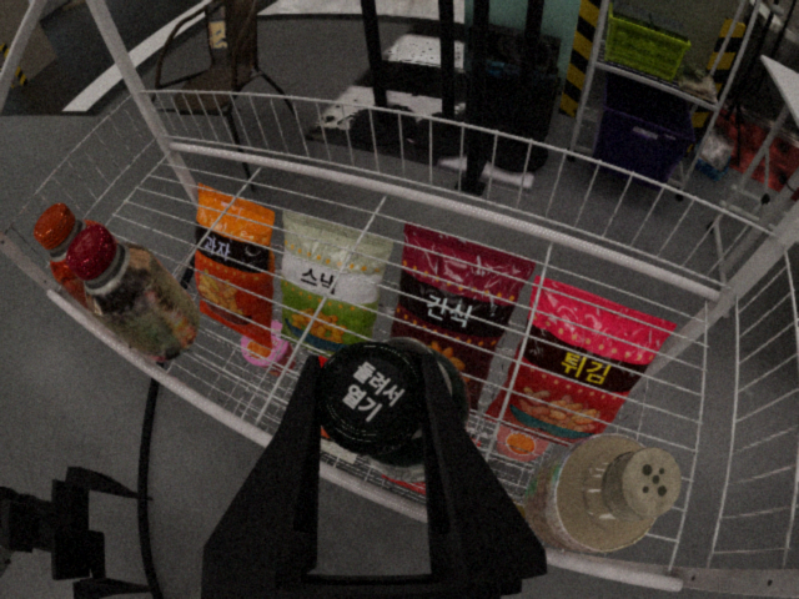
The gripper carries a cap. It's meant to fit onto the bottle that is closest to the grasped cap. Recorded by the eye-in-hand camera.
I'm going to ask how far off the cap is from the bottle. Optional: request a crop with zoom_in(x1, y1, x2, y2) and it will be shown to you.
zoom_in(240, 230, 530, 520)
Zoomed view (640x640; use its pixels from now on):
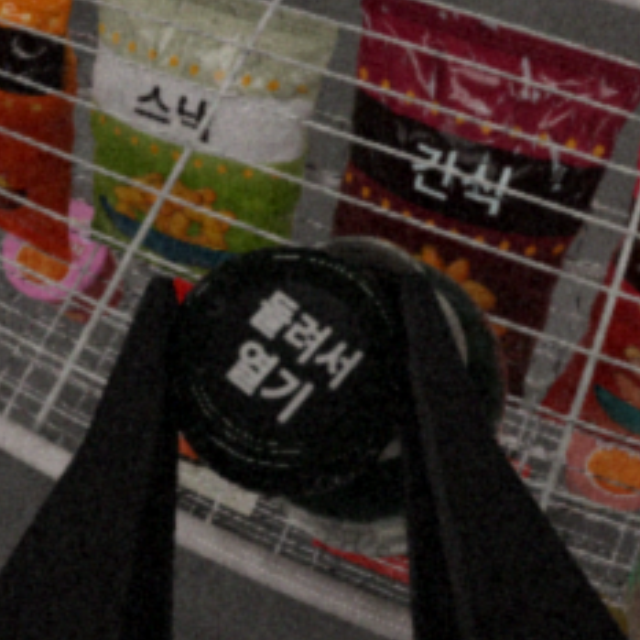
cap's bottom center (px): (288, 384)
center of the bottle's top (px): (350, 313)
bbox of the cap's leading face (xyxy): [171, 276, 404, 499]
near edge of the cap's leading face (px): (323, 494)
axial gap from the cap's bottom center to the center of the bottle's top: 12 mm
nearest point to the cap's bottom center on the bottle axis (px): (345, 289)
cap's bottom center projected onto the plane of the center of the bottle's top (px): (297, 402)
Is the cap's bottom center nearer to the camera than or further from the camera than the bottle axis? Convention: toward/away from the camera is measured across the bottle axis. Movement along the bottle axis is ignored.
nearer
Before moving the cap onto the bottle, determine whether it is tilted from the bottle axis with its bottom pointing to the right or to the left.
left
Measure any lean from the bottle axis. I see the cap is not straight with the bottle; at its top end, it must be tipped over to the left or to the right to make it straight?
It must be tipped to the left.
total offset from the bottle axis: 19 mm
